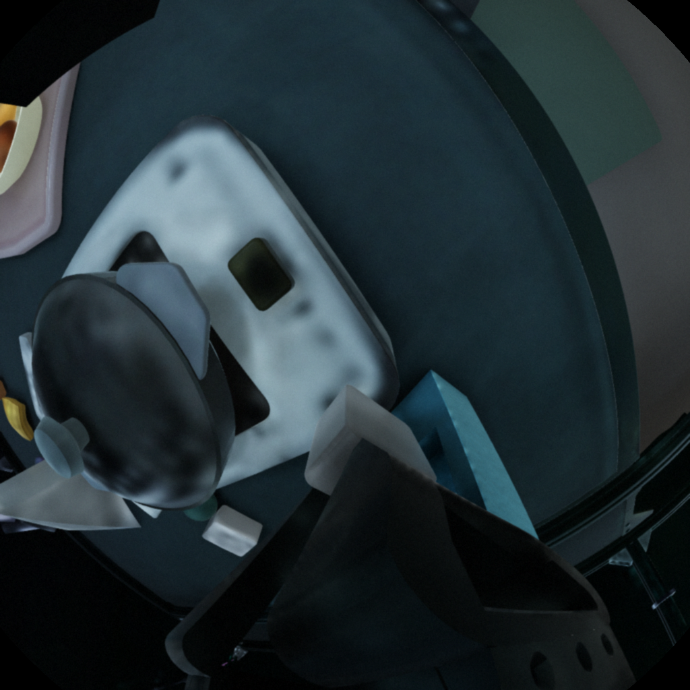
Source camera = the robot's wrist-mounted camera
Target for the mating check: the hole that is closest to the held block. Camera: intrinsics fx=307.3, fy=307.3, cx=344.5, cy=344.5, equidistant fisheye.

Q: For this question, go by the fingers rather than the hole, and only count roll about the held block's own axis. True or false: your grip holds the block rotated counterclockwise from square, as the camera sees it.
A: True
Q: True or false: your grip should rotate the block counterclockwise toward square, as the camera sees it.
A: False
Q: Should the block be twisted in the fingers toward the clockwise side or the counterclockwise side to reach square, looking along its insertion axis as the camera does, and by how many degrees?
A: the clockwise side, 9 degrees
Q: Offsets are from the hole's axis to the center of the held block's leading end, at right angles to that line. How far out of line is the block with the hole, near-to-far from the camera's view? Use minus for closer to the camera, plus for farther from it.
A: -1.9 mm
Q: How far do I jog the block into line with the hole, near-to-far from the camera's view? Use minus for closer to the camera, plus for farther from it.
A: +1.9 mm
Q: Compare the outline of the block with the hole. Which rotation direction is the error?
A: Counterclockwise
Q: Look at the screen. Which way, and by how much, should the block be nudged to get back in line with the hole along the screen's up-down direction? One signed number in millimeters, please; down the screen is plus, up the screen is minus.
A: -1.8 mm
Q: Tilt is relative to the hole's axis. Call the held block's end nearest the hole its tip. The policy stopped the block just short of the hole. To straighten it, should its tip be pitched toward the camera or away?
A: Its tip should be pitched toward the camera.
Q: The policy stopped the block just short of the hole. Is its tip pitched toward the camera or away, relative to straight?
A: Its tip is pitched away from the camera.
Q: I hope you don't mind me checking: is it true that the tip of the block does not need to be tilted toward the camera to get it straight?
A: No
